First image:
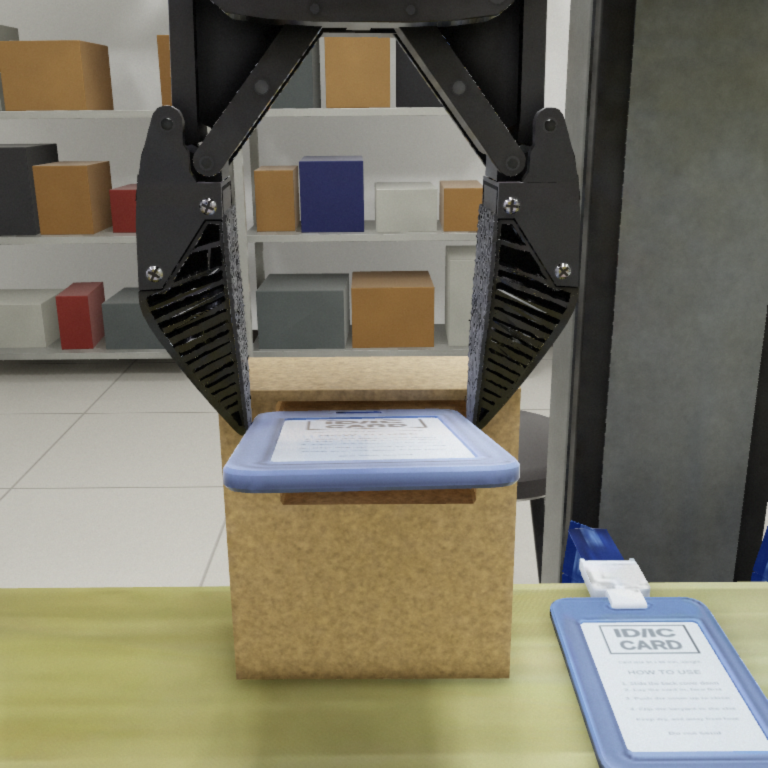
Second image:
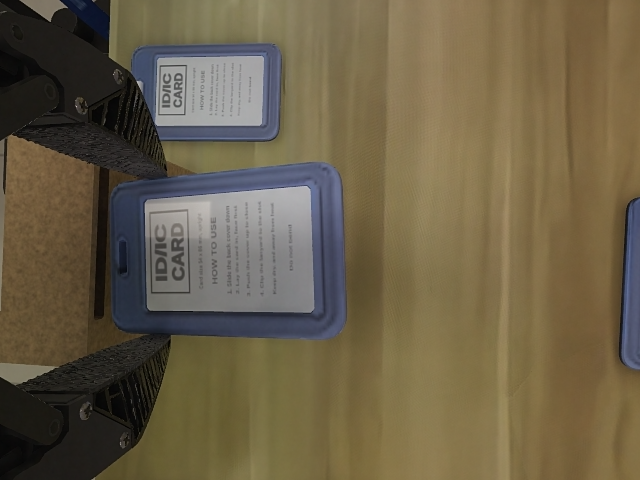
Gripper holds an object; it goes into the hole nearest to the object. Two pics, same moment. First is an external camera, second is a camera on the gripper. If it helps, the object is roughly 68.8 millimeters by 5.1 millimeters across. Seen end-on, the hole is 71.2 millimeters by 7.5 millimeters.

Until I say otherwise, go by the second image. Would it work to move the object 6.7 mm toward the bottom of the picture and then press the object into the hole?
Not yet. That move goes the wrong way. Swing the object's tail end 4 deg toward the bottom of the picture and 12 deg further from the camera, pivoting on its leading end. Move the object 6.7 mm toward the top of the picture. Then push it straight in.
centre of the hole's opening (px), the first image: (377, 410)
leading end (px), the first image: (357, 416)
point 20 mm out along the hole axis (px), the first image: (376, 430)
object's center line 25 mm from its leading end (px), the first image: (360, 426)
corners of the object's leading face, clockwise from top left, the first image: (269, 411), (444, 408), (444, 422), (269, 425)
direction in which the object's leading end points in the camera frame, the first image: [-0.06, -0.09, 0.99]
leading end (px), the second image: (113, 257)
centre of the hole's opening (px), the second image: (101, 242)
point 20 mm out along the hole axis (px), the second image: (142, 244)
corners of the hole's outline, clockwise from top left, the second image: (99, 164), (109, 167), (103, 318), (93, 320)
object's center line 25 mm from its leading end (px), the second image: (158, 255)
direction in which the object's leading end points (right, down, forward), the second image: [-0.95, 0.04, 0.31]
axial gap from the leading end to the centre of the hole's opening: 5.8 mm
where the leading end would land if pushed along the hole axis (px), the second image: (101, 257)
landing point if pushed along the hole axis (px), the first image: (358, 411)
